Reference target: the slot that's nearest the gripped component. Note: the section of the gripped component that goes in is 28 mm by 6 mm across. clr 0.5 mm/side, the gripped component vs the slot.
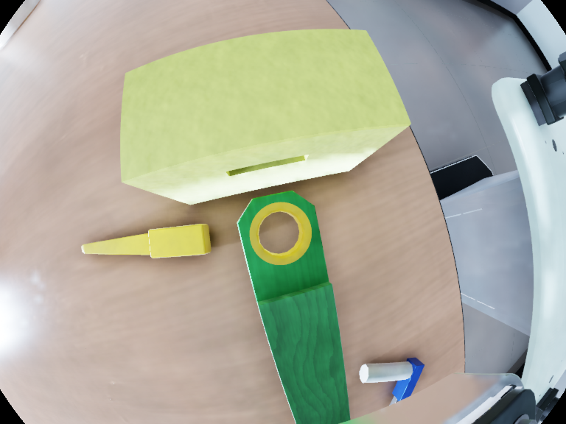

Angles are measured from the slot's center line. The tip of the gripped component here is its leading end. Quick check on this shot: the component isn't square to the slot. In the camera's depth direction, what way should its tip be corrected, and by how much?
Away from the camera, 6°
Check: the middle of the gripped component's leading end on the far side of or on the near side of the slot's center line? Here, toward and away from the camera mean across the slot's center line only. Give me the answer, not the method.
Far side
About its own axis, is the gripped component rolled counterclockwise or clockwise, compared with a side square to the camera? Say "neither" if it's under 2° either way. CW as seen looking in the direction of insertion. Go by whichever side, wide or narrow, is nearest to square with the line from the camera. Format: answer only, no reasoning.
Clockwise
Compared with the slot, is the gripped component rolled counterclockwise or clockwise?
Clockwise
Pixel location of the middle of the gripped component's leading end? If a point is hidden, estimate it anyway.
x=271, y=194
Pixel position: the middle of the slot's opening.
x=267, y=165
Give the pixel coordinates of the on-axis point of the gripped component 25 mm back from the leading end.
x=286, y=262
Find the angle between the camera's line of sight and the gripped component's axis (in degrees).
88
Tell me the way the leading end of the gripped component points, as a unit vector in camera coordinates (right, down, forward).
[-0.21, -0.98, -0.04]
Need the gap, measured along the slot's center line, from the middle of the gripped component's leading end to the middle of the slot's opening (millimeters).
10.2
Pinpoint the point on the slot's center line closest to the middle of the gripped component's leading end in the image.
x=273, y=193
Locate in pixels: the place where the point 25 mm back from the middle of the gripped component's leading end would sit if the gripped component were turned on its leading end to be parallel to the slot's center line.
x=286, y=263
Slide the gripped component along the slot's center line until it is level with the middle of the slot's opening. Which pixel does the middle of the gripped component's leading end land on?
x=265, y=167
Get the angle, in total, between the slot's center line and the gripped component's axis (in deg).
6
